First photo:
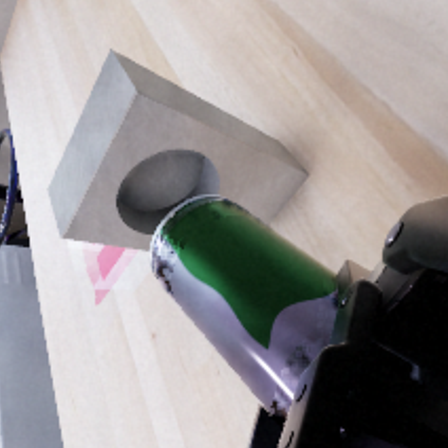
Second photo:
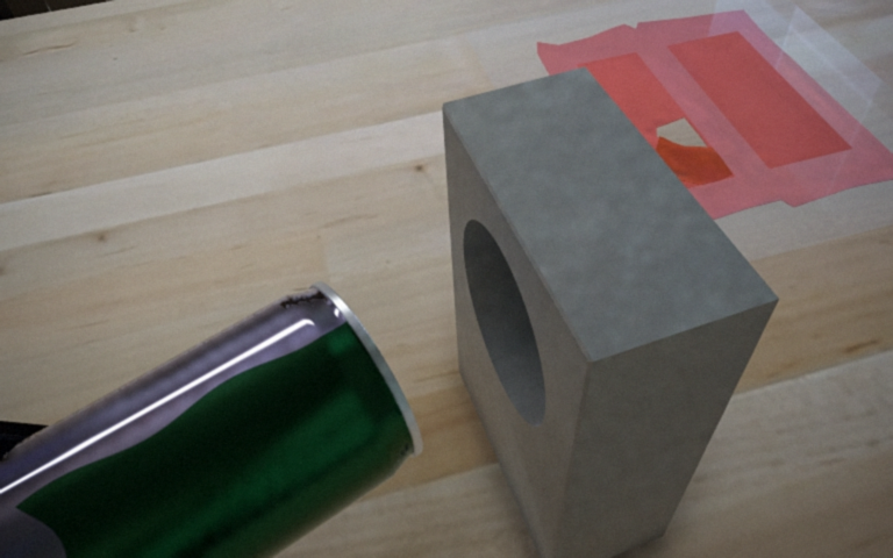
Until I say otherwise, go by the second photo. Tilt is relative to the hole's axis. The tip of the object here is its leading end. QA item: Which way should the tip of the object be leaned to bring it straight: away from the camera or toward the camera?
The tip should be leaned 7° toward the camera.
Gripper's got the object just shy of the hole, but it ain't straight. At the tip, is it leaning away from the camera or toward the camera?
Away
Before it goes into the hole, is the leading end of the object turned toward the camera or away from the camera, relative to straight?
away
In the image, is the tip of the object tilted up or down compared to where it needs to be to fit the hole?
up
